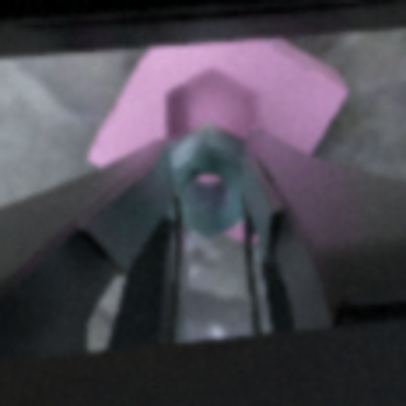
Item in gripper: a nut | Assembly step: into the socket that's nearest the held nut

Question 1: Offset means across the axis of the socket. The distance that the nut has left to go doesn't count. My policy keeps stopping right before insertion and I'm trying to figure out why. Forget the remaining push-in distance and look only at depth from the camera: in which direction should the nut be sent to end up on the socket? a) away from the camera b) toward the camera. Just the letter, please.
b
